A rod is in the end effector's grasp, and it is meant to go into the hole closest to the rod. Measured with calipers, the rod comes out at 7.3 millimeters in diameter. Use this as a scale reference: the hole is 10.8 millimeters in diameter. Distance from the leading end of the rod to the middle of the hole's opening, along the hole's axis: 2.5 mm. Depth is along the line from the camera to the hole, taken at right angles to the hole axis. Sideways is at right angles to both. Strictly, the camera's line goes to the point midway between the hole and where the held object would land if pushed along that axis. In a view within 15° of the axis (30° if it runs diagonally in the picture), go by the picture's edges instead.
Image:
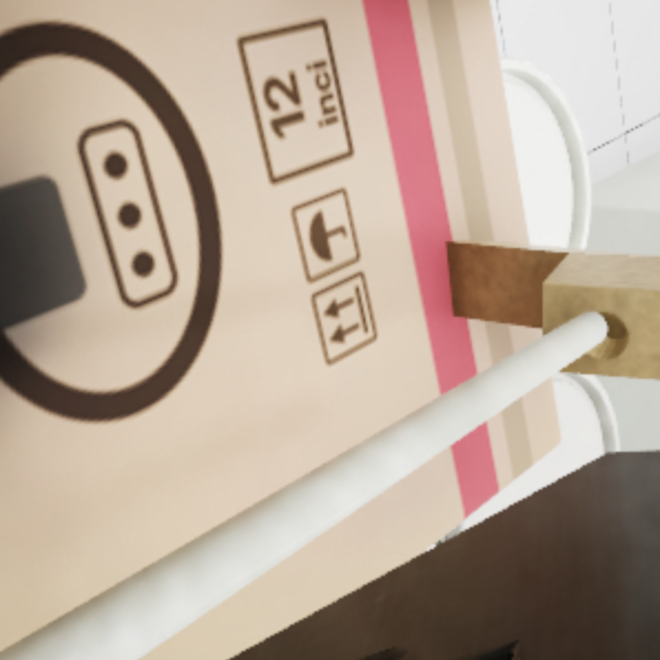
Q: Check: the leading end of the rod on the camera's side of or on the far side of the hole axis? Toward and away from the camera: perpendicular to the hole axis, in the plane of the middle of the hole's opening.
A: camera's side

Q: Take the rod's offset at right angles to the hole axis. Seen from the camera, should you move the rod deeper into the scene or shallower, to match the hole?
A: Deeper

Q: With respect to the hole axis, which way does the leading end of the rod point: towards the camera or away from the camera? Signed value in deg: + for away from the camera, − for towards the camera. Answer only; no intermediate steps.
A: +1

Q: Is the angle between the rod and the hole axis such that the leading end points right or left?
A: right

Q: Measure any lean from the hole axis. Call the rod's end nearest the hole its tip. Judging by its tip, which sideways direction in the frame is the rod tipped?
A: Right

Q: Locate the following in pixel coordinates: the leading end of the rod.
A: (591, 328)

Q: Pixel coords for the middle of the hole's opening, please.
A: (603, 336)

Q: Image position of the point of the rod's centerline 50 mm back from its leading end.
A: (501, 384)

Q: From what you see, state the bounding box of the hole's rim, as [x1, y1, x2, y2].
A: [579, 312, 628, 360]

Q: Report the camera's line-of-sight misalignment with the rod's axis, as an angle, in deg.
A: 22°

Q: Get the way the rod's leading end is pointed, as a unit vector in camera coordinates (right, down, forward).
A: [0.39, -0.19, 0.90]

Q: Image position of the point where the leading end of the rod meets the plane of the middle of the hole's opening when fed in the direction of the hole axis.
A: (593, 324)

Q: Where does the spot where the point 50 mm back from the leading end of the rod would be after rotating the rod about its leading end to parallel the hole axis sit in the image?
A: (537, 412)

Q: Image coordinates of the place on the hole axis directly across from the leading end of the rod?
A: (601, 339)
